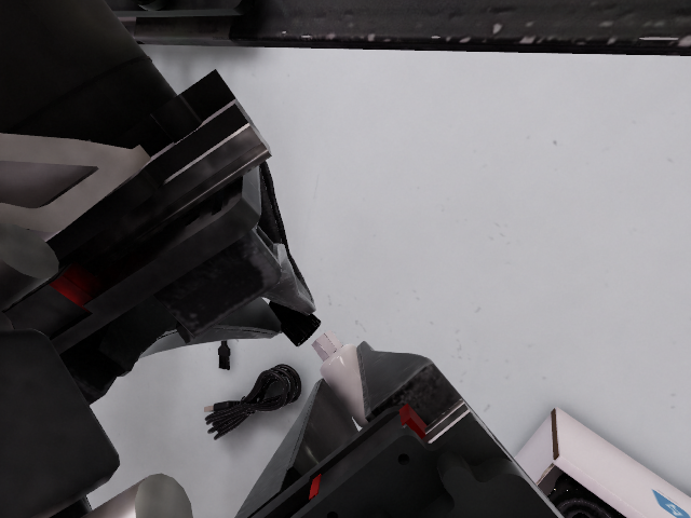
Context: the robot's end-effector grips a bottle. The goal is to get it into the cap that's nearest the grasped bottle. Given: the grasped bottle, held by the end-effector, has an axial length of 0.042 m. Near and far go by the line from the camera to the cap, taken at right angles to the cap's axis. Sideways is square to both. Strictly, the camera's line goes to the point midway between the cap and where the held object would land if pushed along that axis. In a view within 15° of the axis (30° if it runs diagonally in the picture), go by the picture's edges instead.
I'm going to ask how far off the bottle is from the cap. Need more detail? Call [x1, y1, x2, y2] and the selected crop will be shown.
[280, 310, 390, 420]
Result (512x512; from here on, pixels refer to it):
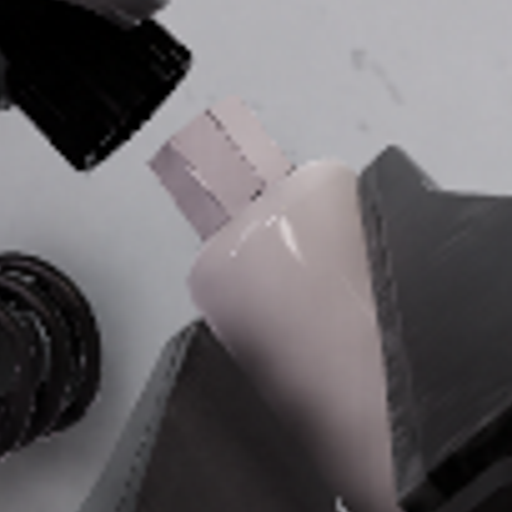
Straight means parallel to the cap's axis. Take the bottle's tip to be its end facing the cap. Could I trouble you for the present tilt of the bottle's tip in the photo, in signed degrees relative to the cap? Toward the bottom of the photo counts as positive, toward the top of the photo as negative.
-8°
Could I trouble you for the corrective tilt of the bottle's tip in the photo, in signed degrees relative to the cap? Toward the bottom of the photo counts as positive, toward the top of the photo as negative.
+8°
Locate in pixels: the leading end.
(194, 132)
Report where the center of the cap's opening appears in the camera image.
(139, 116)
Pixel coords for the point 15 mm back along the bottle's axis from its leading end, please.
(288, 254)
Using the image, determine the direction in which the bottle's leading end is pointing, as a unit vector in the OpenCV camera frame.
[-0.62, -0.72, 0.30]
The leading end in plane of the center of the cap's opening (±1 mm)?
No
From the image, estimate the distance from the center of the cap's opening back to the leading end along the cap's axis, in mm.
5
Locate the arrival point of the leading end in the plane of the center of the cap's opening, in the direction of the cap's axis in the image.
(158, 96)
